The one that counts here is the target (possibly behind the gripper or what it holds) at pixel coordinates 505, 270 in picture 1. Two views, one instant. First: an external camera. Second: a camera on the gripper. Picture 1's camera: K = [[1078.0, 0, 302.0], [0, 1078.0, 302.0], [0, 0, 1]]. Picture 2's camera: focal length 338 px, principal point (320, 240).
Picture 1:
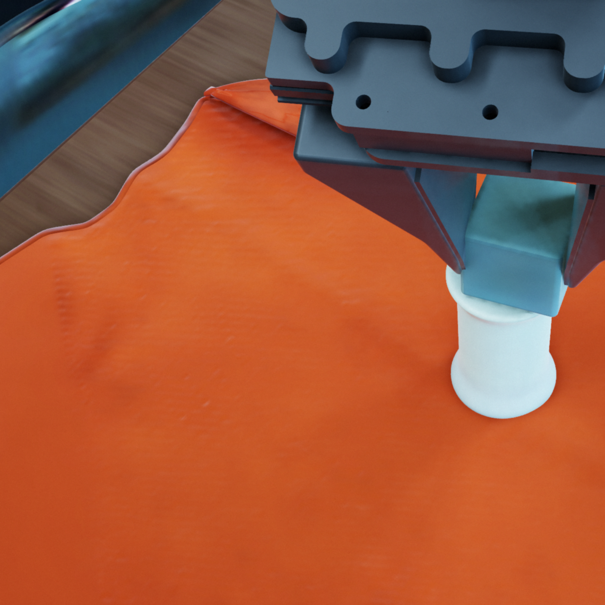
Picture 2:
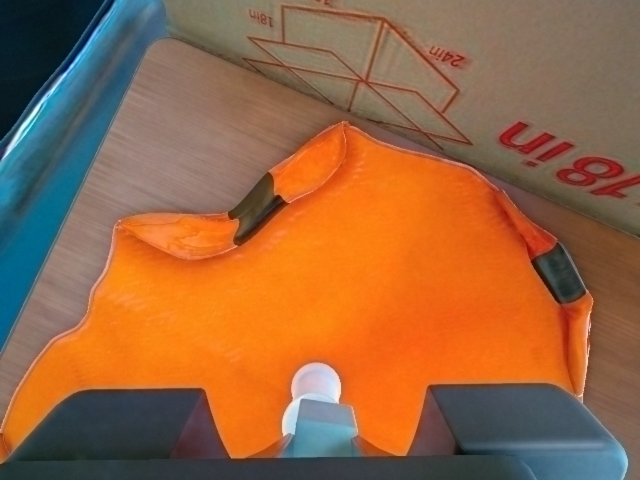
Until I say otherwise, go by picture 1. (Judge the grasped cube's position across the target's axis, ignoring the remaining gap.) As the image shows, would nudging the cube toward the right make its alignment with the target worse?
Yes

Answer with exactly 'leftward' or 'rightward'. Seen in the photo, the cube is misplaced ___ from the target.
rightward

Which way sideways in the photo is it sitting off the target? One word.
right

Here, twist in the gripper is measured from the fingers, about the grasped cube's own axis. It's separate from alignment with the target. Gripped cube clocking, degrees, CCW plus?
-9°

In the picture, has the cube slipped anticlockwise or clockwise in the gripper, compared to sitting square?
clockwise

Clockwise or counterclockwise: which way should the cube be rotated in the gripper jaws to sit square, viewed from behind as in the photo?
Counterclockwise
